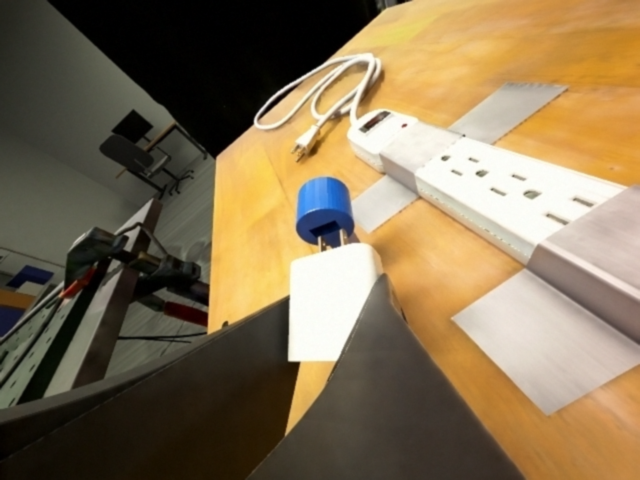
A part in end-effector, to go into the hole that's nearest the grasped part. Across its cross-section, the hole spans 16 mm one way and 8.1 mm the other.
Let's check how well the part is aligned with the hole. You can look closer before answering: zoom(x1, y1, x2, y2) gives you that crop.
zoom(260, 180, 410, 330)
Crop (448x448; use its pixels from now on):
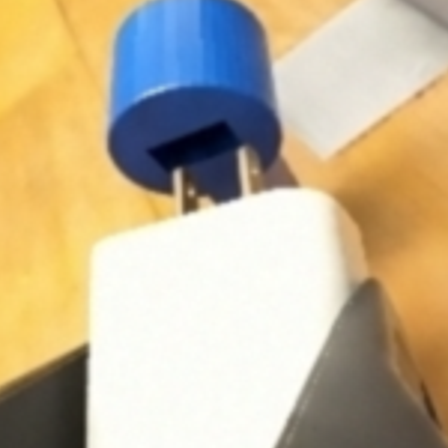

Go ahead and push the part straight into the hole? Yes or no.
No. Swing the part's tail end 8.5 deg to the near side, pivoting on its leading end. Move the part 3.8 mm left. Then slide it straight in.

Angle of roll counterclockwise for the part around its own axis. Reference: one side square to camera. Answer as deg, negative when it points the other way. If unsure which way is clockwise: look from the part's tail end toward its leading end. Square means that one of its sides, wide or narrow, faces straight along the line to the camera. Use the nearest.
25.5
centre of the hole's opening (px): [194, 148]
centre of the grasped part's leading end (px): [216, 160]
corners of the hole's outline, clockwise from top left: [145, 150], [224, 120], [243, 146], [167, 173]
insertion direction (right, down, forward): [-0.02, -0.80, 0.60]
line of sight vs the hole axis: 50.2 deg
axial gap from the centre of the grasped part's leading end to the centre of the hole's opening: 3.3 mm
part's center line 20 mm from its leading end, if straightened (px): [222, 258]
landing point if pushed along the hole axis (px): [215, 145]
